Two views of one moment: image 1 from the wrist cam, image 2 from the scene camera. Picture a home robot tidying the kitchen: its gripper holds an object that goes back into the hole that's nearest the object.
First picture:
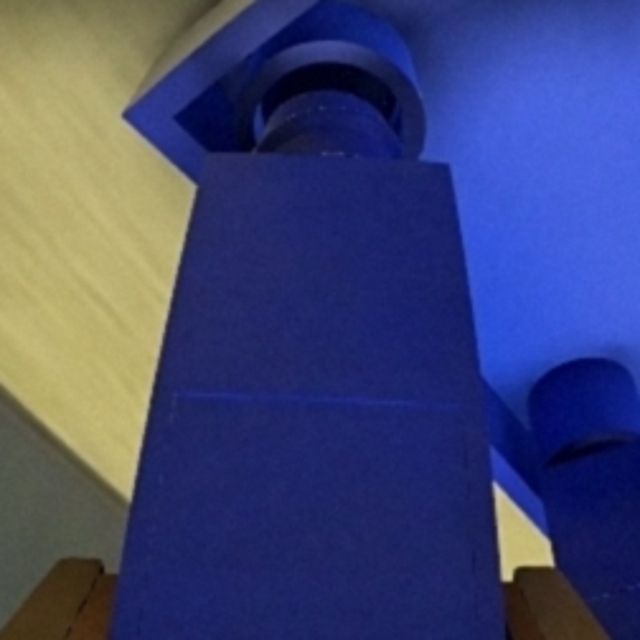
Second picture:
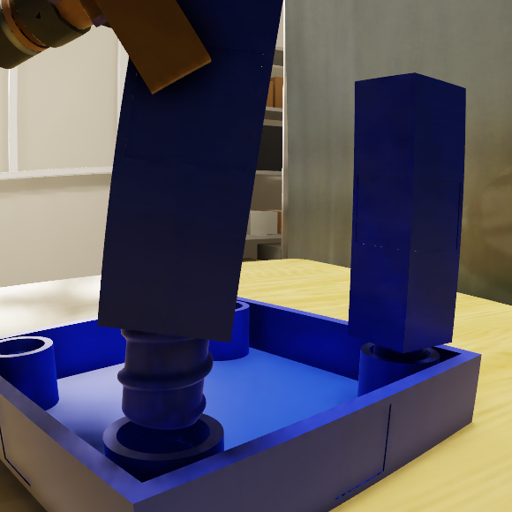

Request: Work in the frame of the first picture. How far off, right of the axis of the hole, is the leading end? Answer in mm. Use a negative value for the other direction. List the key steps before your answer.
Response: Leading end at x=326, y=142, hole at x=329, y=130
Gap along the axis ≈ 5.4 mm
Pushed straight in, it lands at x=327, y=128
Its miss has a component of 2.6 px left
Scale that way ≈ 6.14 px/mm
Offset = 2.6 / 6.14 = 0.4 mm
Answer: -0.4
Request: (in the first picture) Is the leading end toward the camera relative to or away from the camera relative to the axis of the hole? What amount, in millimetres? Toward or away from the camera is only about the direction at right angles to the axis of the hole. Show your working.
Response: The first picture: leading end at x=326, y=142, hole at x=329, y=130
The second picture: leading end at x=160, y=413, hole at x=163, y=432
Let g be the gap along the axis, d the offset away from the first picture's camera, and s the offset to the right in the first picture
s ≈ -0.4 mm
In the first picture it looks 2.0 mm out along the axis: 0.42 g + 0.91 d = 2.0
In the second picture it looks 4.8 mm out along the axis: 0.91 g - 0.05 d + 0.41 s = 4.8
Solving: g = 5.4 mm, d = -0.3 mm
Answer: Toward, 0.3 mm
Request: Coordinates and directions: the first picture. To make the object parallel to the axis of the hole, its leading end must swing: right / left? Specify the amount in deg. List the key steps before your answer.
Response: Leading end at x=326, y=142
50 mm back along its center line: x=316, y=395
If it were straight, that would be at x=319, y=351
The difference has a component of 1.4 px left
At about 9.26 px/mm, that's 1.4 / 9.26 = 0.2 mm
Its back end leans asin(0.2 / 50) = 0° that way
Answer: 0°
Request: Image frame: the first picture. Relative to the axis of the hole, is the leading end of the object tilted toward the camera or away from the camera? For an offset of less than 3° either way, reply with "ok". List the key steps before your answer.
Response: If it were straight, the object would be seen about 26° from end-on
It's seen about 34° from end-on
Its back end leans 34 - 26 = 8° away from the camera, so its leading end points toward the camera
Answer: Toward
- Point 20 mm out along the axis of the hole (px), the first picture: x=328, y=188
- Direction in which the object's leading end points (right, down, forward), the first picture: [0.05, -0.85, 0.53]
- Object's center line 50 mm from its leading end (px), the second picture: x=183, y=214
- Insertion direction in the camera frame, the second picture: [-0.01, 0.94, 0.33]
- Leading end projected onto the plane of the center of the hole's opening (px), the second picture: x=162, y=432
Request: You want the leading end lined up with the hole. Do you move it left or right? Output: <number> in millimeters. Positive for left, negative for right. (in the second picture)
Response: -0.3
